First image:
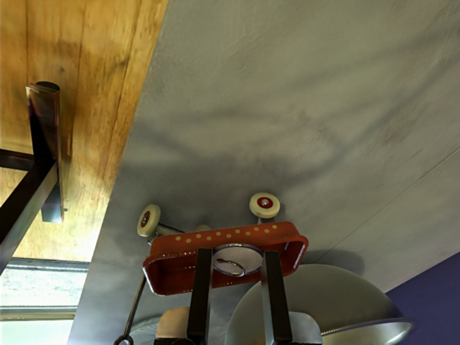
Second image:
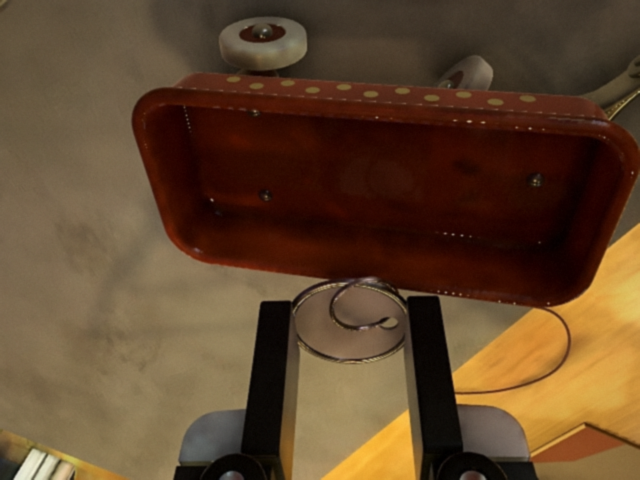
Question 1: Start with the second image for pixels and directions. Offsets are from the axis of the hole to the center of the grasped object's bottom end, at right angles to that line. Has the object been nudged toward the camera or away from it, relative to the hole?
Away from it
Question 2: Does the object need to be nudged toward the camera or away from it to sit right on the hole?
Toward it
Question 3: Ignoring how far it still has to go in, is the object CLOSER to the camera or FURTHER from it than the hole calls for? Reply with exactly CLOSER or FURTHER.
FURTHER
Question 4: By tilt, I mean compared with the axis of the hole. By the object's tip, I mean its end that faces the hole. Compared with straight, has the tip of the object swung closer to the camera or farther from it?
farther
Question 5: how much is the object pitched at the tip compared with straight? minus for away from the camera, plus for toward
-2°
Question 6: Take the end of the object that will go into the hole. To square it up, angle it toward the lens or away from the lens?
Toward the lens
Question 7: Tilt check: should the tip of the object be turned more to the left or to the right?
right
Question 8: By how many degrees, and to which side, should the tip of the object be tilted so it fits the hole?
11° to the right
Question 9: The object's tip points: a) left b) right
a
